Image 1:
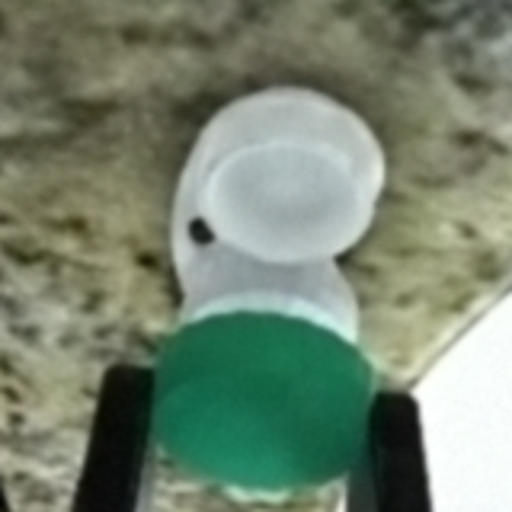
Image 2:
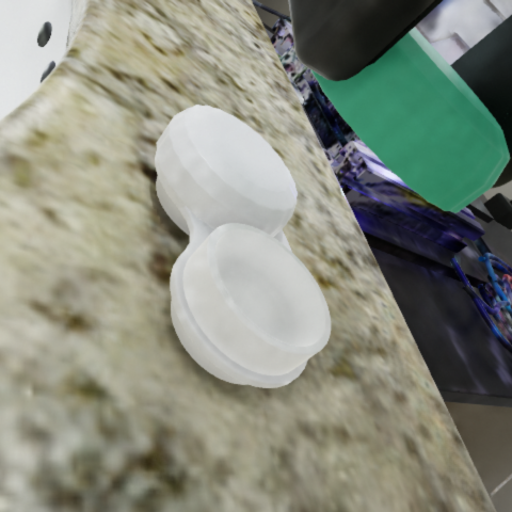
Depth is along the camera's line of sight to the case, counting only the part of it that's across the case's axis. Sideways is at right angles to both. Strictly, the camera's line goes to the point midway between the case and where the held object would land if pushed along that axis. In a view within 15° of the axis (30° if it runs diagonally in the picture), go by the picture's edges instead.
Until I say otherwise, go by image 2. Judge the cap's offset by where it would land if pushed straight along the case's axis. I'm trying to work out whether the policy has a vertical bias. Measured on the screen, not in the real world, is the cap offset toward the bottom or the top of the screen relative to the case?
Top
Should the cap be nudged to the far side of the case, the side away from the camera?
No
